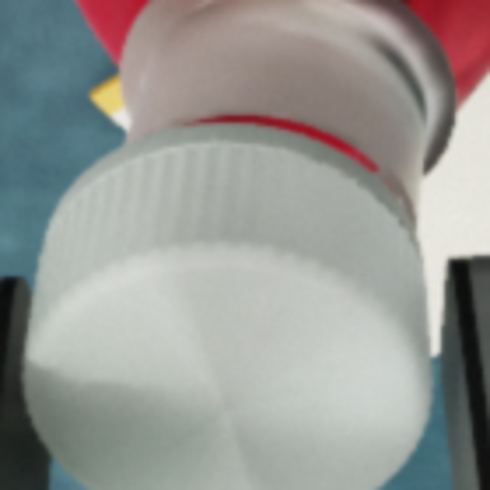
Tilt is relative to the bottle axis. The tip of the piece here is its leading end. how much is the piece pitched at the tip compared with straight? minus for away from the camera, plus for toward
-10°

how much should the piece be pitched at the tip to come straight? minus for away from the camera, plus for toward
+10°

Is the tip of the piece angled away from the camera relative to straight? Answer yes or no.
yes

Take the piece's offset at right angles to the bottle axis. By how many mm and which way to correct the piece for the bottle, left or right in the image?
2 mm right

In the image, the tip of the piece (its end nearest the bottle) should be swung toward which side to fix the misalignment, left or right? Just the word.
right

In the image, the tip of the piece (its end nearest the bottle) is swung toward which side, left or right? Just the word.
left

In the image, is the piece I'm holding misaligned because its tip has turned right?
No
